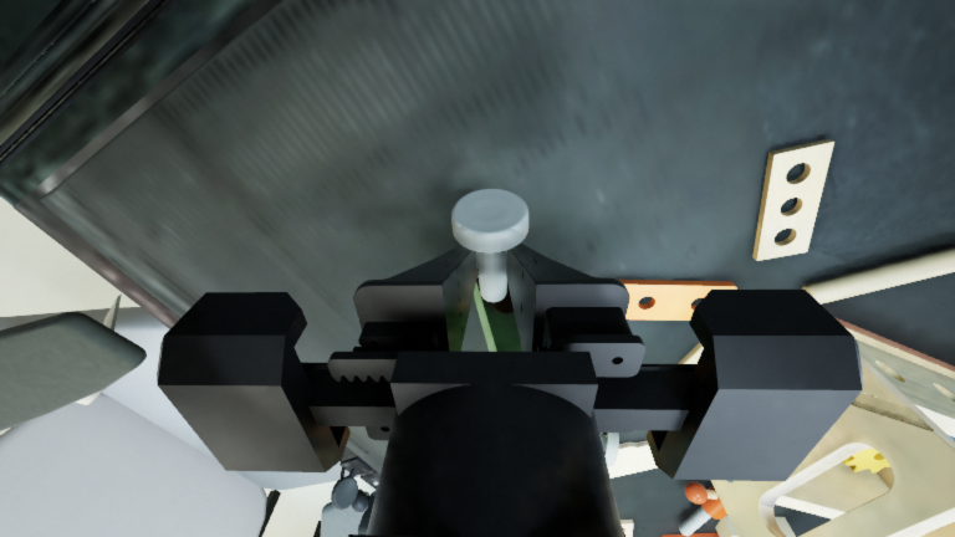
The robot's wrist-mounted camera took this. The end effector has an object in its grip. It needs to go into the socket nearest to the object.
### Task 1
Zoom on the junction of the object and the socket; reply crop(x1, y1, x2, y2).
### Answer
crop(410, 200, 560, 350)
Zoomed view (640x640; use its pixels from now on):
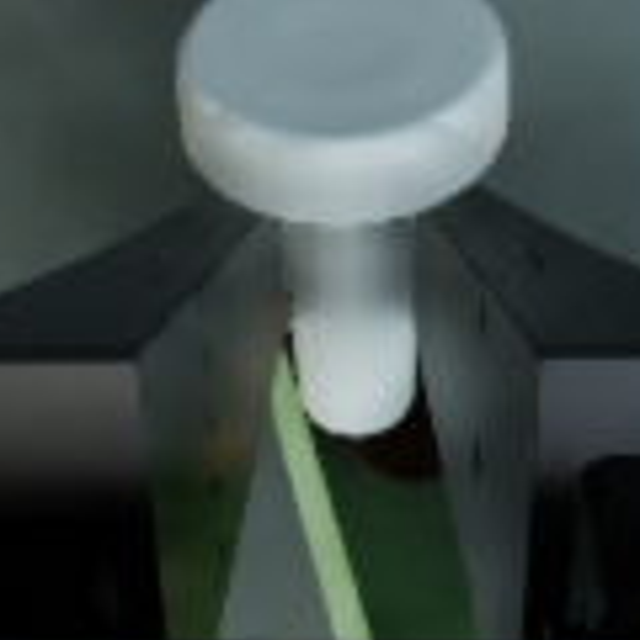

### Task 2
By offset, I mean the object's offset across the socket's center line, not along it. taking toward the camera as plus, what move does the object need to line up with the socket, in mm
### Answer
+1.5 mm

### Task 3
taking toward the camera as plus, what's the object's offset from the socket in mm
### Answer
-1.5 mm

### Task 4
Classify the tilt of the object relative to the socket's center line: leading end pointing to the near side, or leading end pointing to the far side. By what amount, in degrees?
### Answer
Near side, 3.0 degrees

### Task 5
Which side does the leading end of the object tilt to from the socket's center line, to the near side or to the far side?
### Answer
Near side
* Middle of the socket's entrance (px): [412, 427]
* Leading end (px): [356, 393]
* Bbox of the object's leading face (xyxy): [300, 350, 413, 437]
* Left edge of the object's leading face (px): [300, 394]
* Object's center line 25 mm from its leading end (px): [349, 249]
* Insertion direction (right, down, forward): [0.05, 0.65, 0.76]
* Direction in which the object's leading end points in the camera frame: [0.06, 0.69, 0.72]
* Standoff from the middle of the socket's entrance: 5.2 mm
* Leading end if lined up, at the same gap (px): [412, 401]
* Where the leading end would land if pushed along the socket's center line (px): [357, 418]
